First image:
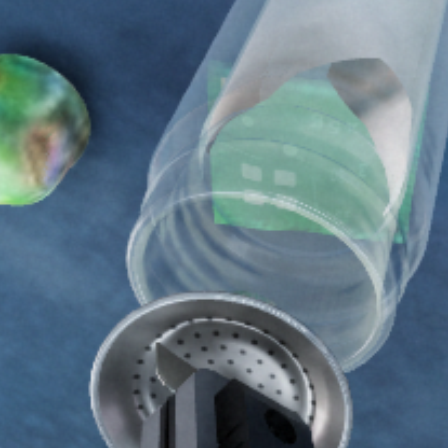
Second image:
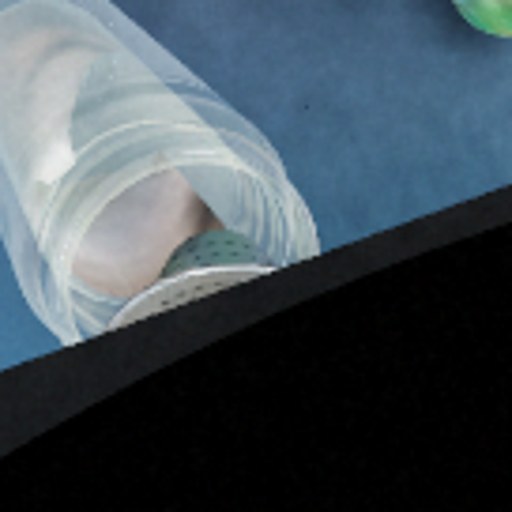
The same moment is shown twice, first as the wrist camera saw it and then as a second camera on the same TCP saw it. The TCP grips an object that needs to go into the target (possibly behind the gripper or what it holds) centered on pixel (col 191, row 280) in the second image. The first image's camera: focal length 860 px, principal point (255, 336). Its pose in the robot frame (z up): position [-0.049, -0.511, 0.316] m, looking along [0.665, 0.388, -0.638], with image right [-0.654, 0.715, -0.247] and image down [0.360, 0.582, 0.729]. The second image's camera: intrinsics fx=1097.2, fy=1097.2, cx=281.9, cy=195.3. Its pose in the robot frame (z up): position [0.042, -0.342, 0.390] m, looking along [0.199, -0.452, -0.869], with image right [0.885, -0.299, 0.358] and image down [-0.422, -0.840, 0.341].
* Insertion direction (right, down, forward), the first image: [0.25, -0.73, 0.64]
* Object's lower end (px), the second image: (217, 271)

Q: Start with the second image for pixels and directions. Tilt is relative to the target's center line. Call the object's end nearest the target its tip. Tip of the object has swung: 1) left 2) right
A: 2
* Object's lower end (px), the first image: (243, 335)

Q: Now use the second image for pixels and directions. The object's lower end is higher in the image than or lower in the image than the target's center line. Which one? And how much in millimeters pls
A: Higher, 4.2 mm

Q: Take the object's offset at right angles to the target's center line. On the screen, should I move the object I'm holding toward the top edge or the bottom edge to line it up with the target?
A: bottom
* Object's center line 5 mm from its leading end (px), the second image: (219, 287)

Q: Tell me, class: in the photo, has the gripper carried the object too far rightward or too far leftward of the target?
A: It has carried it too far rightward.

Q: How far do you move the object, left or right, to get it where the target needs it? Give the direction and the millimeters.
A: 3.5 mm left

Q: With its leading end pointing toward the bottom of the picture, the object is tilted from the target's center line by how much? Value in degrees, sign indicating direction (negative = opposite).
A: -14

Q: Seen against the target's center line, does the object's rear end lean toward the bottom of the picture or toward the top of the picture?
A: Down
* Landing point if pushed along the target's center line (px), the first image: (251, 313)
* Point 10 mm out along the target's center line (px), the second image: (206, 302)
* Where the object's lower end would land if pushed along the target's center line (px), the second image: (207, 258)
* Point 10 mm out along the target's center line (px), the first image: (243, 332)
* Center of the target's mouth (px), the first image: (255, 296)
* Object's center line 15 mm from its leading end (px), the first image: (230, 374)
